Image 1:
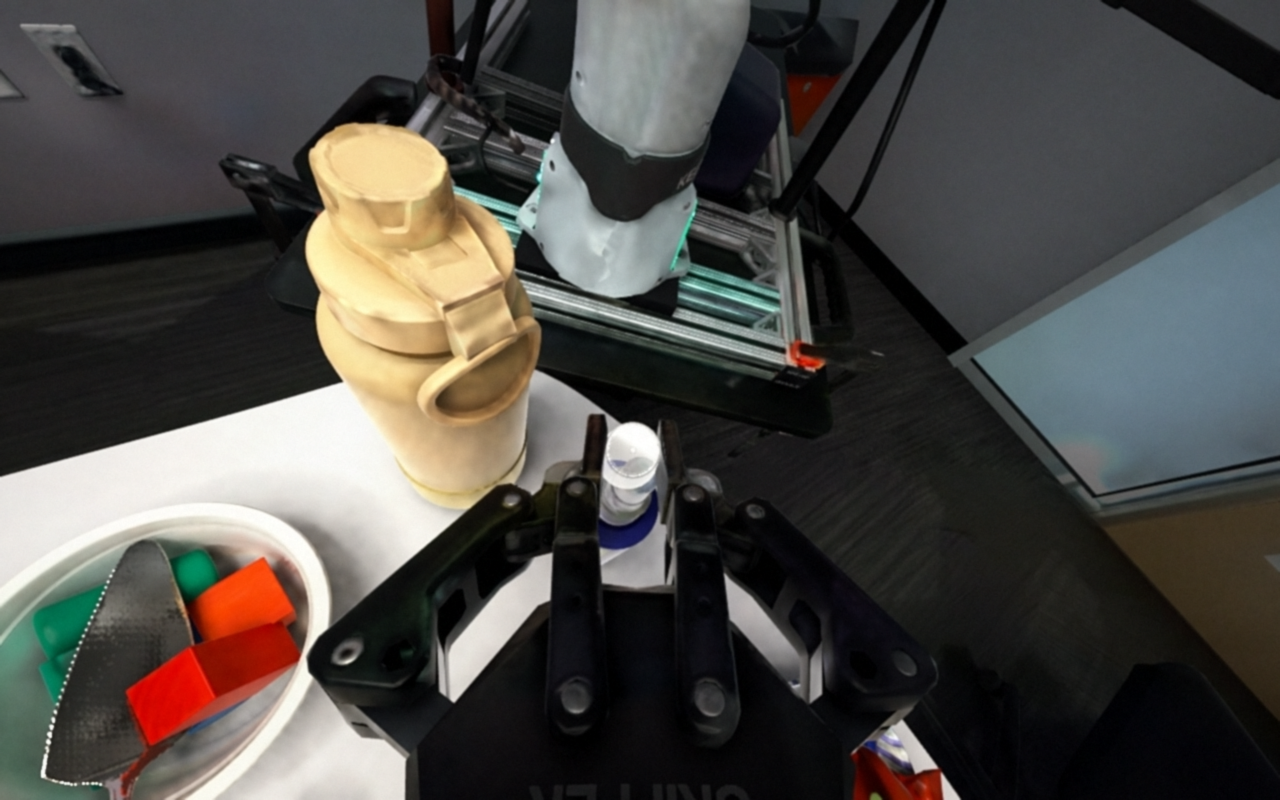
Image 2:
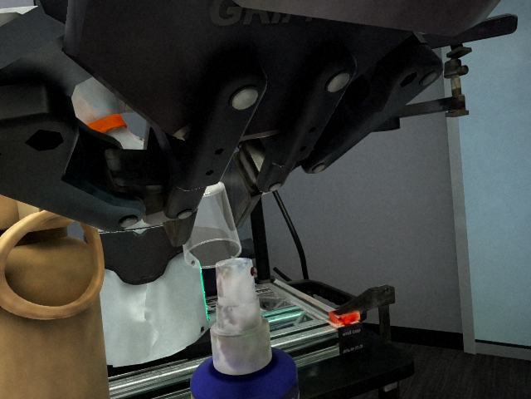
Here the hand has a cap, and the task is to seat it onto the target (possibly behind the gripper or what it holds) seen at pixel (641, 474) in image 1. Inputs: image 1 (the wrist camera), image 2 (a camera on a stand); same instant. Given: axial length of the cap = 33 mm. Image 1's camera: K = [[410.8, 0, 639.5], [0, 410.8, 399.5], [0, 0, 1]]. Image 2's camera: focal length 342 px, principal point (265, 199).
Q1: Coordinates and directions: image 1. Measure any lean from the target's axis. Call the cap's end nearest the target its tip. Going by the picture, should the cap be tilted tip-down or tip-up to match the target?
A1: tip-down
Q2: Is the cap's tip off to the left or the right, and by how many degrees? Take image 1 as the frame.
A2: The right, 10°
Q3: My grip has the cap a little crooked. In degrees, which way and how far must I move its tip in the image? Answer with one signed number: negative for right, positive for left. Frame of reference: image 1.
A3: 10°
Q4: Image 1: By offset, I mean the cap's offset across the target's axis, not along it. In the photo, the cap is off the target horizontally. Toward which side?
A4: The left side
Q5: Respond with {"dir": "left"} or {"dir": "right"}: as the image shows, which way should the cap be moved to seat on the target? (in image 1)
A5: {"dir": "right"}
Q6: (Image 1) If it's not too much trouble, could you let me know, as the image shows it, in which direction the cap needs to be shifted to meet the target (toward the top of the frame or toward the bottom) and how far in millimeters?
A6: Toward the bottom of the frame, 5.7 mm
